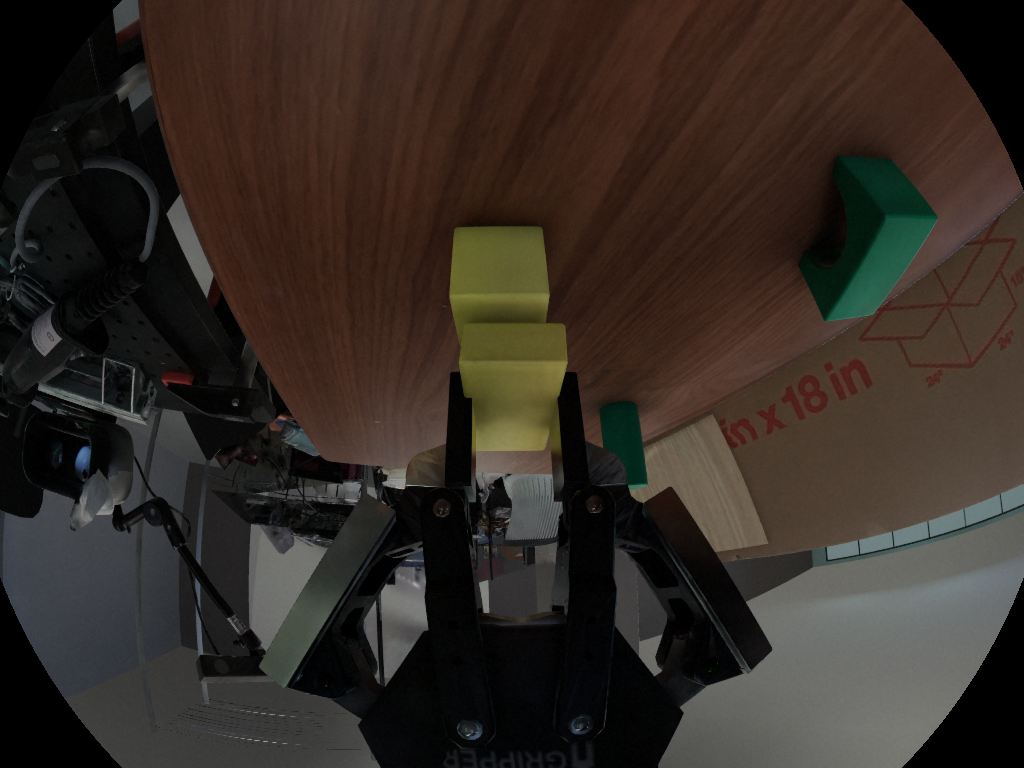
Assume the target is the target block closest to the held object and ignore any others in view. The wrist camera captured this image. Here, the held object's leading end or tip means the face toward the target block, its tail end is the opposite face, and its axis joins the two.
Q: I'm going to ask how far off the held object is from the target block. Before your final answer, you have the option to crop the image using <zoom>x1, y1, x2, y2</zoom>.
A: <zoom>420, 250, 640, 470</zoom>
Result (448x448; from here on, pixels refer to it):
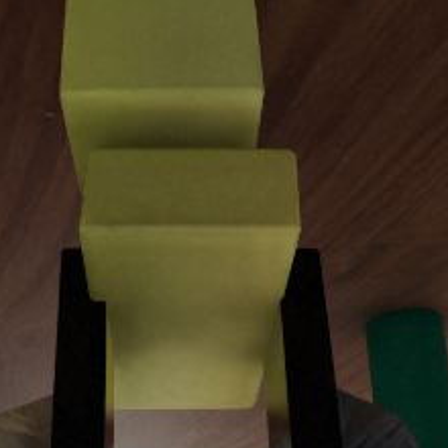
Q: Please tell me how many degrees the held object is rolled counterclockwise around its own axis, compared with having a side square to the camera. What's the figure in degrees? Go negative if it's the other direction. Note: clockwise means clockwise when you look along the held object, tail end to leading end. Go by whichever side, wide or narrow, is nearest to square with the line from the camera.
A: -2.3
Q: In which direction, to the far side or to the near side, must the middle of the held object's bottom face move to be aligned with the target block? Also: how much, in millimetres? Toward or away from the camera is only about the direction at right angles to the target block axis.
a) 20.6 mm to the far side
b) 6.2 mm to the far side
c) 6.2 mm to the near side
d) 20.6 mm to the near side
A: d
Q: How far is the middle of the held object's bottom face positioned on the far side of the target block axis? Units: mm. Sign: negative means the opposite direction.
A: 20.6
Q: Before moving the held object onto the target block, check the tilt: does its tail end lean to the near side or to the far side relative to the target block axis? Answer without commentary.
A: Near side
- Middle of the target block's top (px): x=164, y=152
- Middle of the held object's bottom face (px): x=187, y=263
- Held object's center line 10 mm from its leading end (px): x=188, y=314
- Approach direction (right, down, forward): [-0.03, -0.91, 0.41]
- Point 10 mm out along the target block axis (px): x=165, y=210
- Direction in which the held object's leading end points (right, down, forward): [-0.02, -0.85, 0.53]
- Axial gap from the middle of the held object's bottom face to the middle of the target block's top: 9.0 mm
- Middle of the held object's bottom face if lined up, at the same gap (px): x=165, y=204
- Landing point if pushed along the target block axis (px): x=185, y=216
